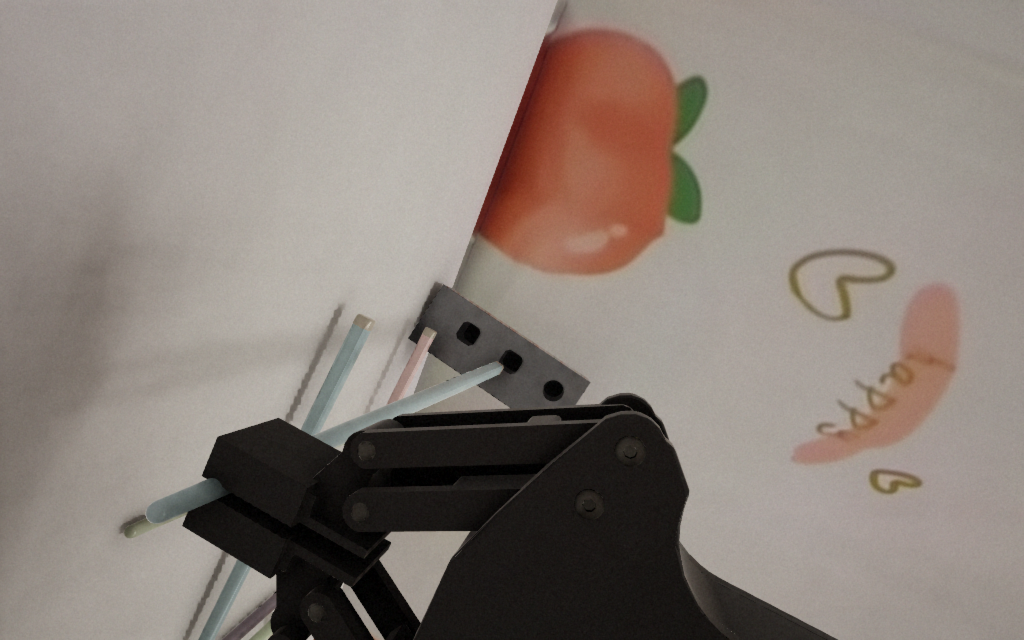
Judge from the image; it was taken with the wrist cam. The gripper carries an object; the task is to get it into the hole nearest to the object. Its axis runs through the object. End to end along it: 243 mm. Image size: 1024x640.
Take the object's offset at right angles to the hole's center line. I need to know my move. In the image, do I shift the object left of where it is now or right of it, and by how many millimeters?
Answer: Right of it, 7 mm

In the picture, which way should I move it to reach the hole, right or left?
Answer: right

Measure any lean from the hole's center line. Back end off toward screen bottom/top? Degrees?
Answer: Toward screen bottom, 2°

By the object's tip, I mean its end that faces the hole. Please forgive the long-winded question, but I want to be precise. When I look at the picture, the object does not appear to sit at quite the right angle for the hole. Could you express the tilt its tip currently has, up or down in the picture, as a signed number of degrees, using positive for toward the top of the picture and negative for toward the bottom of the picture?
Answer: +2°

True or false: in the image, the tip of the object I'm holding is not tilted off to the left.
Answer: True

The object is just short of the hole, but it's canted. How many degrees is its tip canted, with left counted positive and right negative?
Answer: -6°

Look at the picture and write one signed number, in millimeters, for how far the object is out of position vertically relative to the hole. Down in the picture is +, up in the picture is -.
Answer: +3 mm
